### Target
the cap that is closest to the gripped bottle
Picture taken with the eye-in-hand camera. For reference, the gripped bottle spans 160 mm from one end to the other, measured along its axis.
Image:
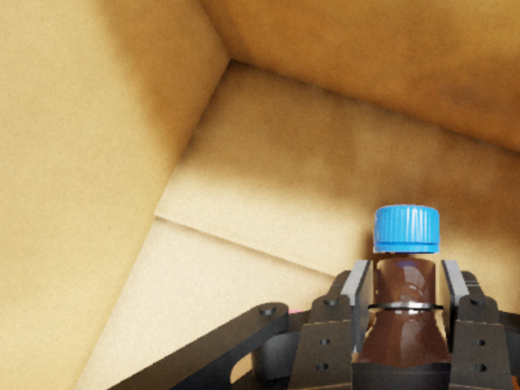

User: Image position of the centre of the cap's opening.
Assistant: [406, 252]
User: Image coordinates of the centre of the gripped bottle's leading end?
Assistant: [406, 264]
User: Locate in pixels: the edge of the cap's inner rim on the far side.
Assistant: [406, 253]
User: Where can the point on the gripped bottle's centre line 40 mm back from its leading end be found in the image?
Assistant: [405, 365]
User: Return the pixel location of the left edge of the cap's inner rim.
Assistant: [377, 252]
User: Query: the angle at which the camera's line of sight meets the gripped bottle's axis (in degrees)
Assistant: 78 deg
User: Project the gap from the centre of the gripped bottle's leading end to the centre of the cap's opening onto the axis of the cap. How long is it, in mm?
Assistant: 5 mm
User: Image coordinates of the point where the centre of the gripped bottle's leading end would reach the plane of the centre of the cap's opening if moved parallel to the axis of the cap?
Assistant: [406, 252]
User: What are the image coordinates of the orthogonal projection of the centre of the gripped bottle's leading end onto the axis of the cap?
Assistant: [406, 264]
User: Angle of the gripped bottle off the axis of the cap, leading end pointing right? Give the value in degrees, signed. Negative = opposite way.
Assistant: 0
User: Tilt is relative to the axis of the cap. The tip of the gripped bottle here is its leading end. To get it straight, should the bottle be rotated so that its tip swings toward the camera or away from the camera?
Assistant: Toward the camera
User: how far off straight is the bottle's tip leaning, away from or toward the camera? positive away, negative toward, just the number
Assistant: +12°
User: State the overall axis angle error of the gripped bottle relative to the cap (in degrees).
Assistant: 12 deg
